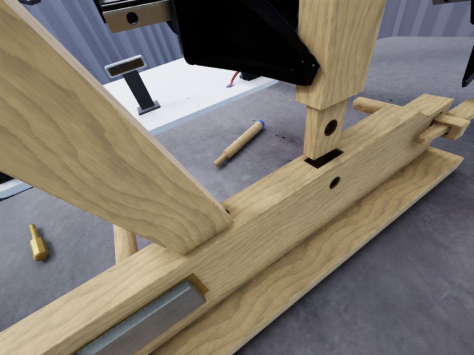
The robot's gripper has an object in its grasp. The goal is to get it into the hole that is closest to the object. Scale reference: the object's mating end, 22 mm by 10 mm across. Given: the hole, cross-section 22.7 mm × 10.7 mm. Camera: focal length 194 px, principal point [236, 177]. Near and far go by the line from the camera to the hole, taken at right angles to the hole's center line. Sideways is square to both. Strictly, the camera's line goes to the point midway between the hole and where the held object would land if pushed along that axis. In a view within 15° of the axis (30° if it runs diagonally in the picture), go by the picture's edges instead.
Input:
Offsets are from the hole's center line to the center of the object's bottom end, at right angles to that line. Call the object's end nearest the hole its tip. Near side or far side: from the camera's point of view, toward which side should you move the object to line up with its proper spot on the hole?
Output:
Near side
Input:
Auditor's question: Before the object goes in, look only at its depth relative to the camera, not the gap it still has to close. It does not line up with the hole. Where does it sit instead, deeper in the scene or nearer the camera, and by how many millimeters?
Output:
Deeper in the scene, 2.0 mm
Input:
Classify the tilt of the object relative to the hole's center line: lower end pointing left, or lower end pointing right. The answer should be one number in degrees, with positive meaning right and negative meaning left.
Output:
-2
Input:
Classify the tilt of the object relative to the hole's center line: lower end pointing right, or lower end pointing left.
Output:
left
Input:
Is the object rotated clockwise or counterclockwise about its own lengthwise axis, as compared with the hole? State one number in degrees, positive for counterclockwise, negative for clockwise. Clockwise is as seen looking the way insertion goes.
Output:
-1
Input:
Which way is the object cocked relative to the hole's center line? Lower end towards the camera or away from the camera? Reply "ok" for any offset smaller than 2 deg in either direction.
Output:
ok
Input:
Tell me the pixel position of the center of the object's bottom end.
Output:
[320, 151]
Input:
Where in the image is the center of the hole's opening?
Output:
[323, 156]
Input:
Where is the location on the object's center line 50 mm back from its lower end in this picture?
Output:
[332, 67]
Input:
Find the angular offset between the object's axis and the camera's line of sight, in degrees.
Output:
55 deg
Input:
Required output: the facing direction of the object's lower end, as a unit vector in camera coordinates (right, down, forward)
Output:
[0.16, 0.73, 0.66]
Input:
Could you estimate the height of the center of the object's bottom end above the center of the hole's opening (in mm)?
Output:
2.3 mm
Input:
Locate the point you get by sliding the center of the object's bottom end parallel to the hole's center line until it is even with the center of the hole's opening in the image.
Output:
[320, 154]
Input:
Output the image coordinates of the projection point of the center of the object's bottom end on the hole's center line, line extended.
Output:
[324, 153]
